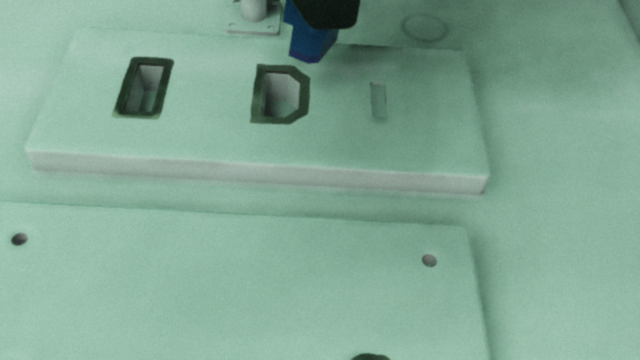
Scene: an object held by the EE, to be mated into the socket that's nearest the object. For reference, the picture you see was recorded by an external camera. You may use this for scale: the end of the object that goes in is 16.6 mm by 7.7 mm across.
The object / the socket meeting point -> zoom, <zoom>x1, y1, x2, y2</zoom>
<zoom>240, 0, 410, 170</zoom>
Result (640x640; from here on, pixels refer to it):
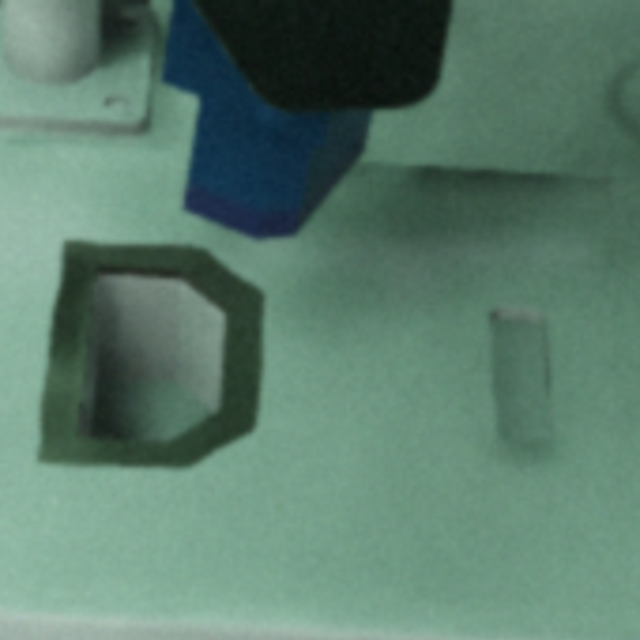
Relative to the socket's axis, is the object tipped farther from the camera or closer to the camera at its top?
farther
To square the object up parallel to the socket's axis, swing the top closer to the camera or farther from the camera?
closer
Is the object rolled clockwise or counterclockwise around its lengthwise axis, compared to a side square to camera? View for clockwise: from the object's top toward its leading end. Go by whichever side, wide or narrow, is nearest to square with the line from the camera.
clockwise
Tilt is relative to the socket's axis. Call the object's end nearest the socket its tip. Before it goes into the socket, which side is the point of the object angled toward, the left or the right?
It's angled toward the left.
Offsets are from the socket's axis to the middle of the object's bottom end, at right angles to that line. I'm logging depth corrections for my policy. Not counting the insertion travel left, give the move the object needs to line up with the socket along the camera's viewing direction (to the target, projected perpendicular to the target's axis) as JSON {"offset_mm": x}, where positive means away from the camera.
{"offset_mm": -6.2}
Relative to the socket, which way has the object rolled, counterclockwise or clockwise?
clockwise
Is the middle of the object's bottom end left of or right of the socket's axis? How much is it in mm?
right, 8.4 mm
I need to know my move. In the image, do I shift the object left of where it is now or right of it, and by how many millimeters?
Left of it, 8.4 mm
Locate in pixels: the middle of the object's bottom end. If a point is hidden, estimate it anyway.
(281, 173)
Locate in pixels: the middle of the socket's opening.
(155, 353)
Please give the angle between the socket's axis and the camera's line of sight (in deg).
47°
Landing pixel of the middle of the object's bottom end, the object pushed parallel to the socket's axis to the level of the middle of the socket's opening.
(271, 303)
